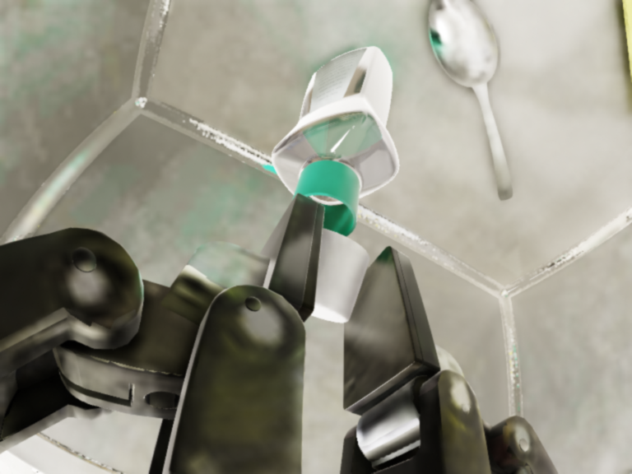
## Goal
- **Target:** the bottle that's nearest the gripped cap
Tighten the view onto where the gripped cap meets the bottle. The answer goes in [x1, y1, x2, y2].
[250, 170, 420, 340]
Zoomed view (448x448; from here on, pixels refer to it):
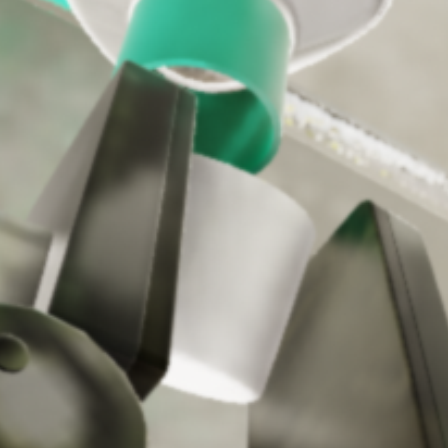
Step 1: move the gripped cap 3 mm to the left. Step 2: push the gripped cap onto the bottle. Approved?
No. Tilt the gripped cap's rear end 9.2° to the right and 18.7° nearer to the camera, pivoting on its leading end. Then make that move, and guide it straight on.
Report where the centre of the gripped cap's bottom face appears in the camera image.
[208, 202]
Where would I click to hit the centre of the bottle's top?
[190, 127]
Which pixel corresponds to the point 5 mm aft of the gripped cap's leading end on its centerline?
[192, 245]
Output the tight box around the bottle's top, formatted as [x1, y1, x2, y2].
[101, 60, 281, 186]
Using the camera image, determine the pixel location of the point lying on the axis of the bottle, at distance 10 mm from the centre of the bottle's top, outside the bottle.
[176, 197]
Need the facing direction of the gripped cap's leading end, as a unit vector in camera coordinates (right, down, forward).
[0.34, -0.87, 0.35]
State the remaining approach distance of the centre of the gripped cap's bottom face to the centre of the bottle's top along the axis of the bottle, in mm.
9 mm
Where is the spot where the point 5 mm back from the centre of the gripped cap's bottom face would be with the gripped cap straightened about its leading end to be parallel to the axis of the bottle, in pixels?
[201, 240]
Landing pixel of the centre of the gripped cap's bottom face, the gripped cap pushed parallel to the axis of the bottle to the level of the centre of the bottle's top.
[219, 136]
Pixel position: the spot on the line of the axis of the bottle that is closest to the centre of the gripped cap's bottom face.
[177, 193]
